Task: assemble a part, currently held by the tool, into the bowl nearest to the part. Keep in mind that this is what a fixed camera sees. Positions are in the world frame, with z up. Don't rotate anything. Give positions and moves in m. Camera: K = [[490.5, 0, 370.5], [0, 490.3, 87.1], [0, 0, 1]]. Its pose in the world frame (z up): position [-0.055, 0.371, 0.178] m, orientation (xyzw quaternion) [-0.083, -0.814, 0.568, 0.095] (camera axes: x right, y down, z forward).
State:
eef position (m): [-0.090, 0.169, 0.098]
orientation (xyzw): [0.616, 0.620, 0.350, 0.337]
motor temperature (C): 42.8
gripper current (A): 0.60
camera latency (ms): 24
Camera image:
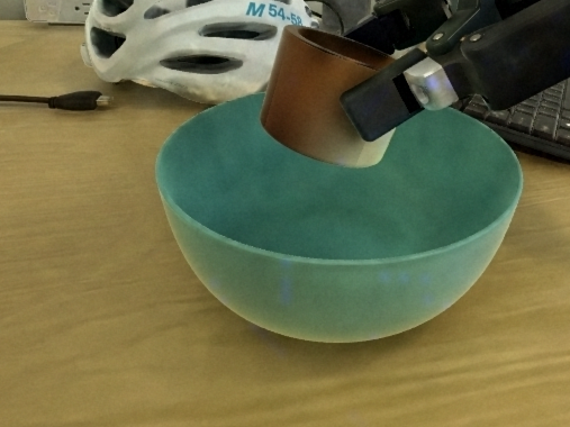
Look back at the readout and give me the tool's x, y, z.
[-0.090, 0.169, 0.098]
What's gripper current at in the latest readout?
0.60 A
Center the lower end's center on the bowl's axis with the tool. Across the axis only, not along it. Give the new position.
[-0.103, 0.159, 0.098]
